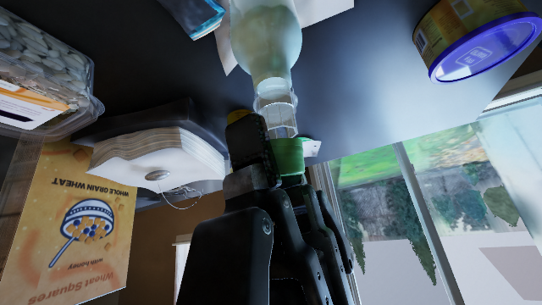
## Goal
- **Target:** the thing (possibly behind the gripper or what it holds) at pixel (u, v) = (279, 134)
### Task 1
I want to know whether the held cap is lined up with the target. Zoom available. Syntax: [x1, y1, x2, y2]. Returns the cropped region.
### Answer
[230, 110, 330, 210]
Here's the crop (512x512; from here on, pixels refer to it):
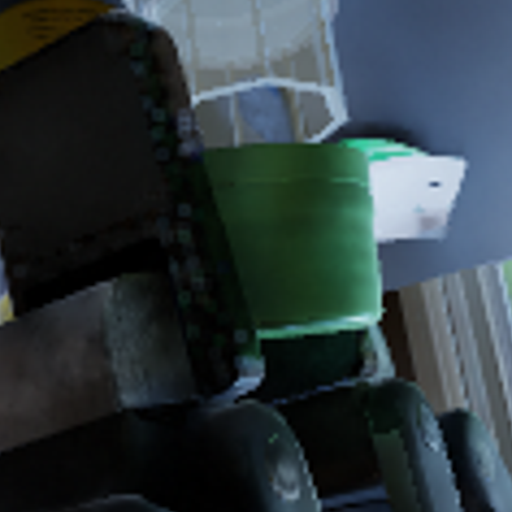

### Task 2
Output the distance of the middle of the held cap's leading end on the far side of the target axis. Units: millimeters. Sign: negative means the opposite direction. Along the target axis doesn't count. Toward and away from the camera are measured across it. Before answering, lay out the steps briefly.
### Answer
Leading end at [244, 170], target at [254, 125]
Gap along the axis ≈ 5.3 mm
Pushed straight on, it lands at [238, 125]
Its miss has a component of 1.7 px toward the camera
Scale that way ≈ 4.07 px/mm
Offset = 1.7 / 4.07 = 0.4 mm
Answer: -0.4

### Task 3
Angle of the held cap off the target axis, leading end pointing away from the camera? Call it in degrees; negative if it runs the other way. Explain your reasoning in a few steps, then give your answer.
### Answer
If it were straight, the held cap would be seen about 67° from end-on
It's seen about 79° from end-on
Its tail end leans 79 - 67 = 12° away from the camera, so its leading end points toward the camera
Answer: -12

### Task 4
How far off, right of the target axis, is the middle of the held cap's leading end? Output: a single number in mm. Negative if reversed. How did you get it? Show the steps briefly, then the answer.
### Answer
Leading end at [244, 170], target at [254, 125]
Gap along the axis ≈ 5.3 mm
Pushed straight on, it lands at [238, 125]
Its miss has a component of 15.6 px left
Scale that way ≈ 9.3 px/mm
Offset = 15.6 / 9.3 = 1.7 mm
Answer: -1.7
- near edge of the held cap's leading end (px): [238, 144]
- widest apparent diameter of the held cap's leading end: 247 px
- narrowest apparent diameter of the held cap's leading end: 48 px
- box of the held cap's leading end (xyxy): [122, 140, 368, 194]
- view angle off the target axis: 64°
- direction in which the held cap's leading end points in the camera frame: [-0.09, -0.98, 0.15]
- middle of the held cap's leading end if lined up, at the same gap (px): [260, 170]
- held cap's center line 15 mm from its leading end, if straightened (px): [263, 307]
